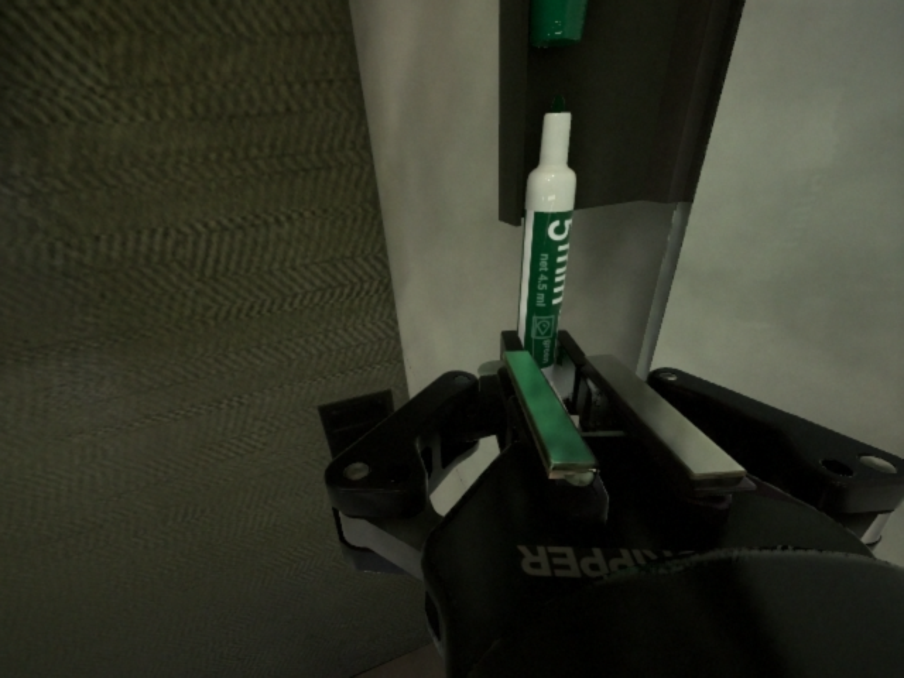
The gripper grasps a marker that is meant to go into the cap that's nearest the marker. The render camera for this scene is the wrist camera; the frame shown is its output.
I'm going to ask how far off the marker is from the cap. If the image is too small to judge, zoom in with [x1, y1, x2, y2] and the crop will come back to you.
[420, 20, 630, 230]
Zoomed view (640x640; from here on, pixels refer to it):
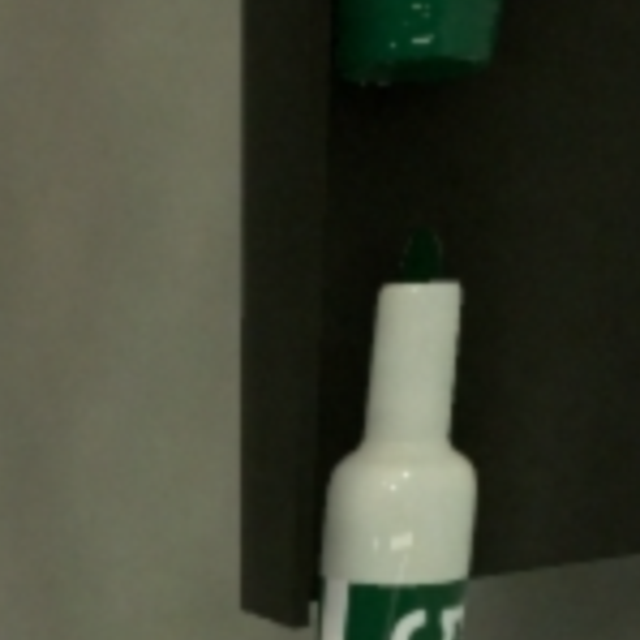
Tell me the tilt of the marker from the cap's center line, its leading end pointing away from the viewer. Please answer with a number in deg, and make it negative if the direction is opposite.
1.7
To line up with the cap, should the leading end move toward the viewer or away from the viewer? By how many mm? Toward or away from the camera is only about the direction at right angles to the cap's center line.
Can't tell exactly from this view: probably between 7.0 mm toward and 5.0 mm away. I'd look again from closer, or from another side.
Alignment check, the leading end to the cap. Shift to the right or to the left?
Left
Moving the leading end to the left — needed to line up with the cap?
Yes
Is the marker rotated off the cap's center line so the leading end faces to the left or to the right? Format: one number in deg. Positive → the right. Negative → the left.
-0.6
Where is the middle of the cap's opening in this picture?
(412, 70)
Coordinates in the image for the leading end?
(425, 229)
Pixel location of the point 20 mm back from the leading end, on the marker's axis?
(406, 436)
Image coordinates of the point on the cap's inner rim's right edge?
(481, 66)
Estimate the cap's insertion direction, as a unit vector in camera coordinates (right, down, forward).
[-0.02, -0.86, -0.51]
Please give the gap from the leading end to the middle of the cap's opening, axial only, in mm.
13.9
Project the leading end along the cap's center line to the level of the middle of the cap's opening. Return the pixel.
(442, 63)
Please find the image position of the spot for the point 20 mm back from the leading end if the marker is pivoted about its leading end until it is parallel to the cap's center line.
(404, 435)
